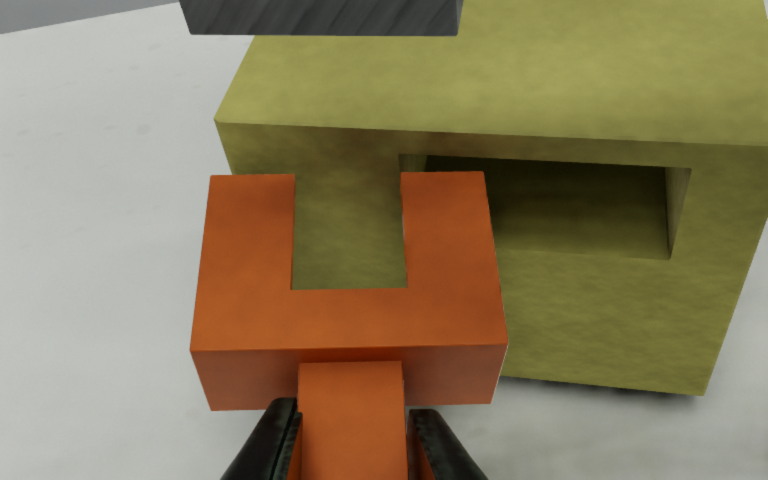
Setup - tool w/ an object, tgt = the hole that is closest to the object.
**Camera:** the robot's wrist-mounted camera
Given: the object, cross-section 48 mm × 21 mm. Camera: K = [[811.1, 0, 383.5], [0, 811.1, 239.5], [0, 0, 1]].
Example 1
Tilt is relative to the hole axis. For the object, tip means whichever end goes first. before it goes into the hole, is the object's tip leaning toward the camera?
yes

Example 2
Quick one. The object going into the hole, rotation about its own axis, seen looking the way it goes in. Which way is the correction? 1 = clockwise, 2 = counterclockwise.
2

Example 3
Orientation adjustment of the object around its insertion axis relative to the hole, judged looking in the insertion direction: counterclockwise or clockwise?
counterclockwise

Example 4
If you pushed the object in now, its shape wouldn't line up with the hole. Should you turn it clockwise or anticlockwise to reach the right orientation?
Turn it anticlockwise.

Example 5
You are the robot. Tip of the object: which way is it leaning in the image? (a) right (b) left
b

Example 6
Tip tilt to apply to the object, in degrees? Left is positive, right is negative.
-13°

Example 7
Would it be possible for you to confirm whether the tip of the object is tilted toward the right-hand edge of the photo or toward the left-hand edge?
It is tilted toward the left-hand edge.

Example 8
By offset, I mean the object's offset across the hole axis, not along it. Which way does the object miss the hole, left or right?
left

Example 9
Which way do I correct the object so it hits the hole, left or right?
right
